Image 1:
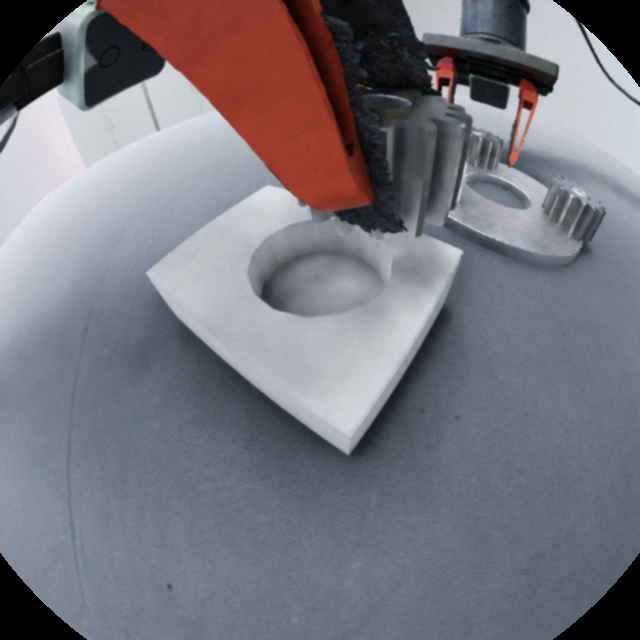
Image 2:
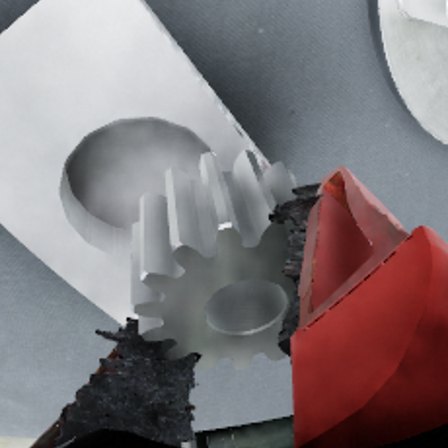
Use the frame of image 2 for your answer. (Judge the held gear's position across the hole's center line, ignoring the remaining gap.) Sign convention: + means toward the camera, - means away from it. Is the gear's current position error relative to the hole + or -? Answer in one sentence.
The error is -.
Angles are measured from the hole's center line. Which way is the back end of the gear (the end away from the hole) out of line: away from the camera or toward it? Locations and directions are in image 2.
Away from the camera
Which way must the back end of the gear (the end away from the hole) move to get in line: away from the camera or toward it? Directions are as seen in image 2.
Toward it
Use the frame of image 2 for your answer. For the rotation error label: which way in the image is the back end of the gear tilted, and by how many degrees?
Left, 4°
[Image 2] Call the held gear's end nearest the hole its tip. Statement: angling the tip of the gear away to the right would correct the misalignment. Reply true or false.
false
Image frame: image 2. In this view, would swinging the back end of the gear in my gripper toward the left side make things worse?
Yes
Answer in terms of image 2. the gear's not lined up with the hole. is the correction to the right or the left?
to the left
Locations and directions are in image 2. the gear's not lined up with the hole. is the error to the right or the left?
to the right
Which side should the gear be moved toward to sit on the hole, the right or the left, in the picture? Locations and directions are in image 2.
left
